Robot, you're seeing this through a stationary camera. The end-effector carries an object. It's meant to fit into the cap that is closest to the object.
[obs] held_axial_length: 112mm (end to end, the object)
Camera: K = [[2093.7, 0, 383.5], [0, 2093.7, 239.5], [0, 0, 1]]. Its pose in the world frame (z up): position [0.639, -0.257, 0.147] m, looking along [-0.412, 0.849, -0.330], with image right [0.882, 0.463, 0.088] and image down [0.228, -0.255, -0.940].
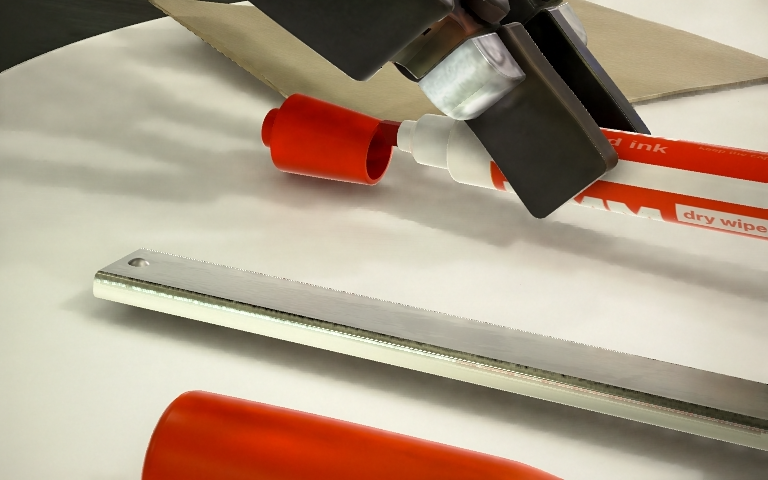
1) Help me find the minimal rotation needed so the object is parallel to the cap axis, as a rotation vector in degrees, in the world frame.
[0, 3, 0]
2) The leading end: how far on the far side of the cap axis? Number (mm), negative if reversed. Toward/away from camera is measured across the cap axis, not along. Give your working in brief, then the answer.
Leading end at (381, 127), cap at (378, 153)
Gap along the axis ≈ 0.4 mm
Pushed straight in, it lands at (379, 127)
Its miss has a component of 5.1 px to the near side
Scale that way ≈ 1.9 px/mm
Offset = 5.1 / 1.9 = 2.7 mm
So: -2.7
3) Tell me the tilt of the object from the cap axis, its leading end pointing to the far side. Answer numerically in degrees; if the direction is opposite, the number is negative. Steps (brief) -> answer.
Leading end at (381, 127)
50 mm back along its center line: (589, 162)
If it were straight, that would be at (587, 175)
The difference has a component of 1.5 px to the near side
At about 1.57 px/mm, that's 1.5 / 1.57 = 1.0 mm
Its back end leans asin(1.0 / 50) = 1° that way, so its leading end points to the far side
So: 1
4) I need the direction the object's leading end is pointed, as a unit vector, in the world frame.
[-1.00, 0.00, -0.06]
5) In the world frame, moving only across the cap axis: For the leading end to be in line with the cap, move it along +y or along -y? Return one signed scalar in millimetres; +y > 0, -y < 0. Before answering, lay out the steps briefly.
Move toward the bottom of the picture ≈ 5.8 mm, along [0.00, -0.31, -0.95]
Move to the far side ≈ 2.7 mm, along [0.00, 0.95, -0.31]
y: 5.8 × -0.31 + 2.7 × 0.95 = 0.8 mm
So: 0.8
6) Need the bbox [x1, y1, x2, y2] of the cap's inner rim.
[366, 127, 391, 179]
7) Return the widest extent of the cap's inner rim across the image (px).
53 px
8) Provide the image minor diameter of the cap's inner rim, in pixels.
23 px
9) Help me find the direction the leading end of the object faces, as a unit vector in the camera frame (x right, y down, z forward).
[-0.89, -0.17, 0.43]
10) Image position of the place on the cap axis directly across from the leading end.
(380, 153)
